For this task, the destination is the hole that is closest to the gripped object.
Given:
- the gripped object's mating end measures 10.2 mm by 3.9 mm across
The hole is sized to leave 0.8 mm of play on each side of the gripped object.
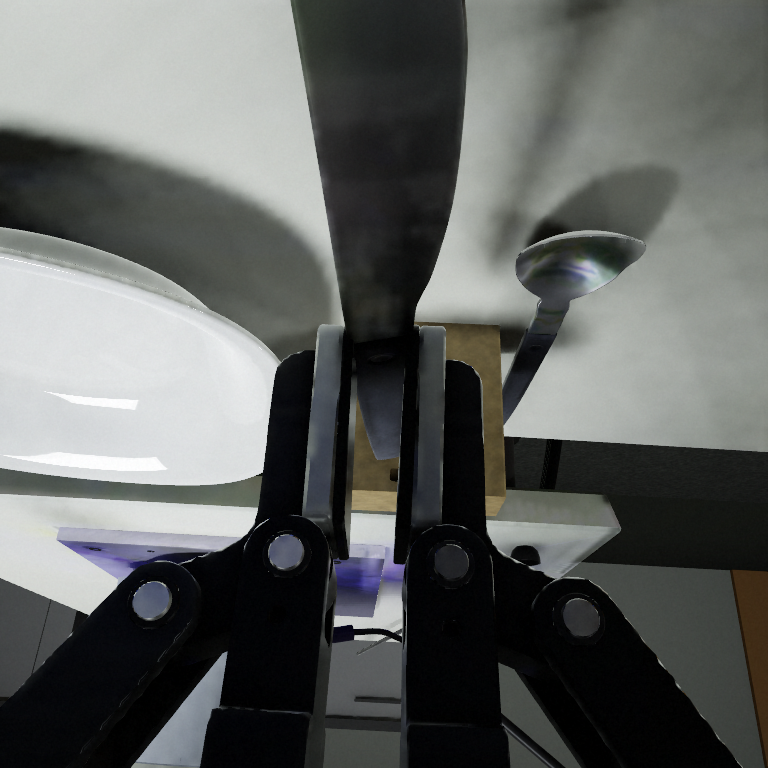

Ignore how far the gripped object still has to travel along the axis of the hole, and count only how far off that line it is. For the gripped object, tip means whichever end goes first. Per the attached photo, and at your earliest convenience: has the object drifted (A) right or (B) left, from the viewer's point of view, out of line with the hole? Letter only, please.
B
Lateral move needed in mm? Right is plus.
6.7 mm
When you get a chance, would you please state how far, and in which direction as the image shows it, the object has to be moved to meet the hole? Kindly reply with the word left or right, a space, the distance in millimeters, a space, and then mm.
right 6.7 mm
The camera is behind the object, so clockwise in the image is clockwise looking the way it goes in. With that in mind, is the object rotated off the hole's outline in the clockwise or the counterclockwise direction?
It's rotated off in the counterclockwise direction.
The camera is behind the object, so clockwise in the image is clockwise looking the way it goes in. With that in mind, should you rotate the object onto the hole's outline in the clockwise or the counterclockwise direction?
Rotate it in the clockwise direction.
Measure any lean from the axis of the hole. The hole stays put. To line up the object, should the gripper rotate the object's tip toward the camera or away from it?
Rotate the tip 11° toward the camera.
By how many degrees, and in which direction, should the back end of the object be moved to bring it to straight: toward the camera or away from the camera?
11°, away from the camera
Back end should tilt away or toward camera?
away
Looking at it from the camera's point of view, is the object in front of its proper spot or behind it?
front
